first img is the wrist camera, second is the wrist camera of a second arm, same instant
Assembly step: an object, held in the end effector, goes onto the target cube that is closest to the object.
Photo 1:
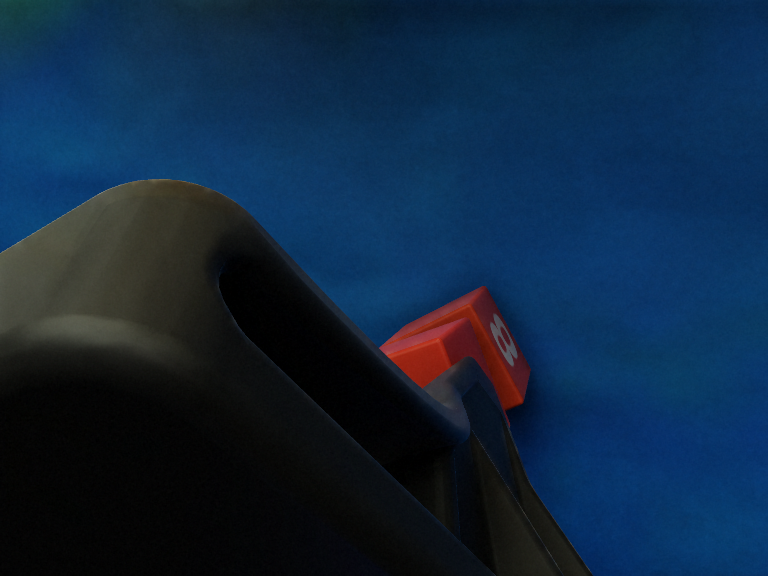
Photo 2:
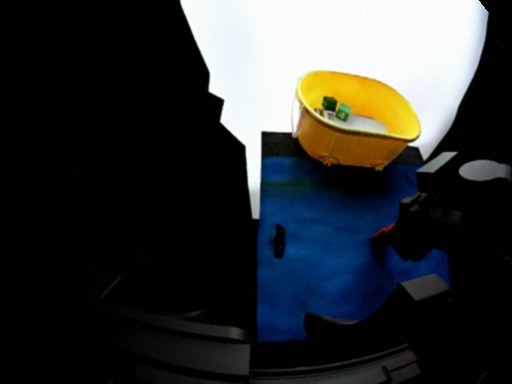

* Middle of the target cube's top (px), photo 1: [447, 376]
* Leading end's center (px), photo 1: [437, 387]
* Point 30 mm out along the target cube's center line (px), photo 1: [420, 418]
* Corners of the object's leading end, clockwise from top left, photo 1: [367, 351], [469, 315], [512, 426], [407, 455]
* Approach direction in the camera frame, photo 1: [0.29, -0.17, 0.94]
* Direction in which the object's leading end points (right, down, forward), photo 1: [0.34, -0.10, 0.94]
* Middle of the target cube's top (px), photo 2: [384, 237]
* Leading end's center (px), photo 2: [385, 237]
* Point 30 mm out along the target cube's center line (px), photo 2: [393, 233]
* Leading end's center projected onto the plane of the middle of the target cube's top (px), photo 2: [384, 238]
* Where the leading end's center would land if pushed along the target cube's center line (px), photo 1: [440, 382]

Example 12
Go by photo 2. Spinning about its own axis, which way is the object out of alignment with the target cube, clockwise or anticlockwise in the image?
It's out clockwise.

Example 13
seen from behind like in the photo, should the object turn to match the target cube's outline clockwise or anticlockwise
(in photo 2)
anticlockwise

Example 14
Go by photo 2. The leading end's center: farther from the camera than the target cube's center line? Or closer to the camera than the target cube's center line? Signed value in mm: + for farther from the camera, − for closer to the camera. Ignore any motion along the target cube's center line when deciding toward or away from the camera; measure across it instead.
-2.2

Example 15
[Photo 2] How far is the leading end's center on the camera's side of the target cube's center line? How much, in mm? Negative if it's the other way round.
2.2

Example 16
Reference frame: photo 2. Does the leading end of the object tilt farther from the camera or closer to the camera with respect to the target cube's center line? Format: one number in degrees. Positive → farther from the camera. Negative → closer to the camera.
2

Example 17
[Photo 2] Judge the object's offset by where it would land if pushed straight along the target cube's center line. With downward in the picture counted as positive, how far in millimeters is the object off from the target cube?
+1.2 mm

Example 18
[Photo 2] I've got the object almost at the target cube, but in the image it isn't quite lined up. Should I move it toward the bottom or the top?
top

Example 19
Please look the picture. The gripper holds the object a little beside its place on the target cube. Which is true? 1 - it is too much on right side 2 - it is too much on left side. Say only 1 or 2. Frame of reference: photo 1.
2

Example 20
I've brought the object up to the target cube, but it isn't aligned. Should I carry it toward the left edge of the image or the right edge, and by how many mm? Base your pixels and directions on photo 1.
The right edge, 1.8 mm

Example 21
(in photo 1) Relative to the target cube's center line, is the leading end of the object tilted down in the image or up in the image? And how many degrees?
Down, 4°

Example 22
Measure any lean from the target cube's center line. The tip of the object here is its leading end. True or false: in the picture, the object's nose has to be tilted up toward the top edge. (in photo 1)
True
